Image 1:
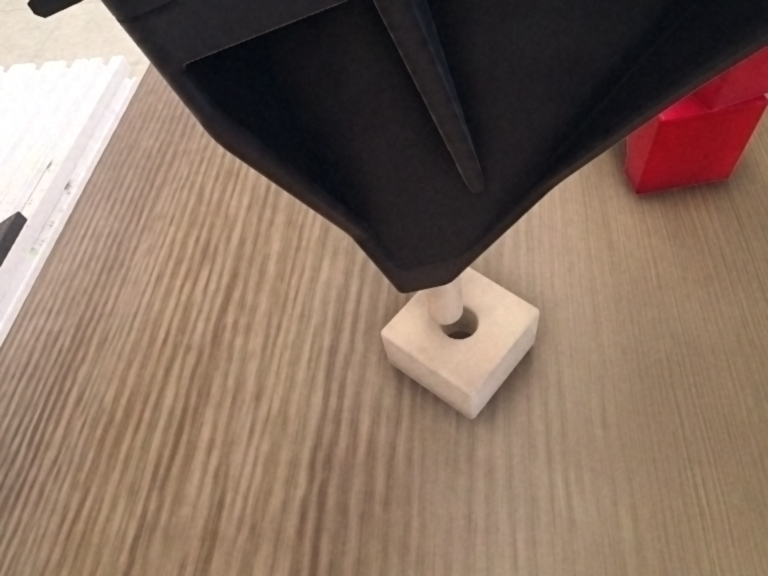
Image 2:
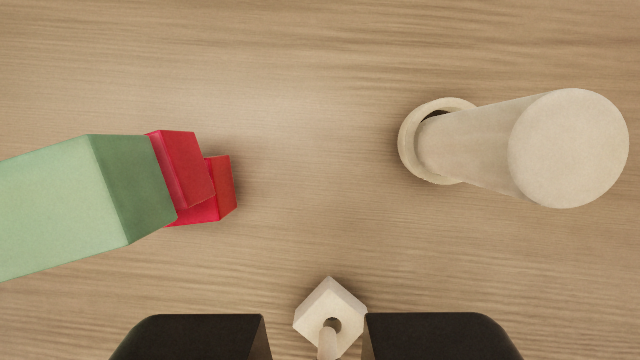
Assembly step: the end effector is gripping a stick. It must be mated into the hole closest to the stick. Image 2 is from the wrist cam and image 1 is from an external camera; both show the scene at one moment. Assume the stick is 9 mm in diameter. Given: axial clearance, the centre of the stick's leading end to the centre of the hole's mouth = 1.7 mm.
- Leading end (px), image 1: [444, 310]
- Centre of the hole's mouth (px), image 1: [459, 321]
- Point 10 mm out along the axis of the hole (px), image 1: [458, 300]
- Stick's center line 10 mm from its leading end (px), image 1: [443, 287]
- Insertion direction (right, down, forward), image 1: [0.14, 0.56, 0.82]
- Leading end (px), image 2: [327, 334]
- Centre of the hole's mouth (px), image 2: [332, 326]
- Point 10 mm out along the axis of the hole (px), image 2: [332, 338]
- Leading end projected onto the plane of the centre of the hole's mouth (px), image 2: [327, 332]
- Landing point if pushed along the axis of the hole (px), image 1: [445, 313]
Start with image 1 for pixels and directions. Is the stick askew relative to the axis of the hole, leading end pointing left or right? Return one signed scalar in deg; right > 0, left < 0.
0
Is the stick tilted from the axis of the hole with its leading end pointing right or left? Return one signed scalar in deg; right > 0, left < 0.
0
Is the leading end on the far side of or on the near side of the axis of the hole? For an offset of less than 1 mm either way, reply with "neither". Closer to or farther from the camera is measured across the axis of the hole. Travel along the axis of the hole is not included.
Far side
